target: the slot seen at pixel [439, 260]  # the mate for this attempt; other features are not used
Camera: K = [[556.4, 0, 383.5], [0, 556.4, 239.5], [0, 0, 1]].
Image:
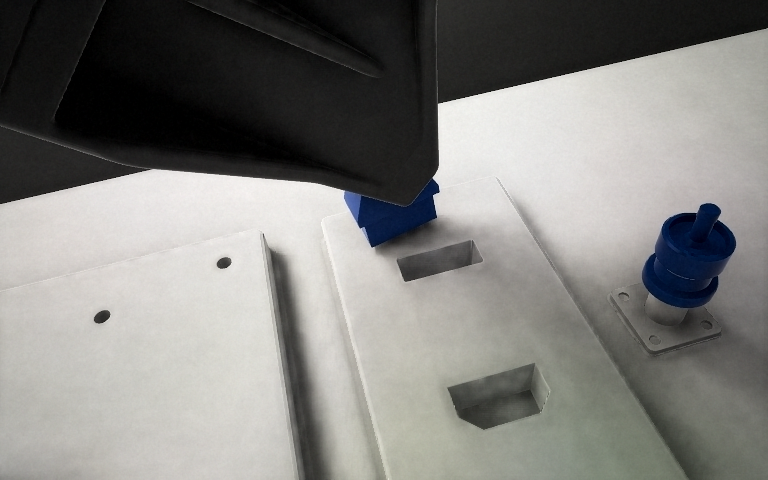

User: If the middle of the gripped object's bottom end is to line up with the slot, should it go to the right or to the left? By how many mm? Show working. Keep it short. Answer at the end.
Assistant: Lower end at [399, 224], slot at [439, 260]
Gap along the axis ≈ 2.5 mm
Pushed straight in, it lands at [400, 231]
Its miss has a component of 37.2 px to the left
Scale that way ≈ 4.06 px/mm
Offset = 37.2 / 4.06 = 9.2 mm
Final answer: 9.2 mm right

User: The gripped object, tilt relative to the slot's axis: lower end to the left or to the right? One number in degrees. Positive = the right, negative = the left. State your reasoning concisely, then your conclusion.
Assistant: Lower end at [399, 224]
10 mm back along its center line: [392, 196]
If it were straight, that would be at [396, 194]
The difference has a component of 4.5 px to the left
At about 4.21 px/mm, that's 4.5 / 4.21 = 1.1 mm
Its rear end leans asin(1.1 / 10) = 6° that way, so its lower end points to the right
Final answer: 6

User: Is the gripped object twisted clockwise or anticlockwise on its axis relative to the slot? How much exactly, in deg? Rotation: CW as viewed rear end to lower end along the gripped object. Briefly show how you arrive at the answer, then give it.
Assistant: Across its lower end, its midline runs from [366, 239] to [431, 209]
Matched to the slot, that would run from [365, 235] to [433, 212]
So it's rolled about 8° anticlockwise
Final answer: 8° anticlockwise

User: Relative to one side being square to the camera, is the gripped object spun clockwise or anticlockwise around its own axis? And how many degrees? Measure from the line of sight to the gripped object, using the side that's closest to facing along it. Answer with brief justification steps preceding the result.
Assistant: Across its lower end, its midline runs from [366, 239] to [431, 209]
Square to the camera, that would run from [364, 233] to [434, 214]
So it's rolled about 13° anticlockwise
Final answer: 13° anticlockwise

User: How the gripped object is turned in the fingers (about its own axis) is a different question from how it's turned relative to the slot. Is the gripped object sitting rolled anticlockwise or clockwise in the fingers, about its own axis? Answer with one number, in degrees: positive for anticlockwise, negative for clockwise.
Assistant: 0

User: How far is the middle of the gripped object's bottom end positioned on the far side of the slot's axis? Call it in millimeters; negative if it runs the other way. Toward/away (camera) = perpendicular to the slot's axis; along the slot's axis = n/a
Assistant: 10.5
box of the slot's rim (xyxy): [396, 239, 484, 282]
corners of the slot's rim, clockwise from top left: [396, 258], [472, 239], [484, 261], [404, 282]
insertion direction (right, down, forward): [0.09, 0.68, 0.72]
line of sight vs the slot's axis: 41°
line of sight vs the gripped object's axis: 42°
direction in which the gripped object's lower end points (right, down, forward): [0.20, 0.63, 0.75]
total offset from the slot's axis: 14.0 mm
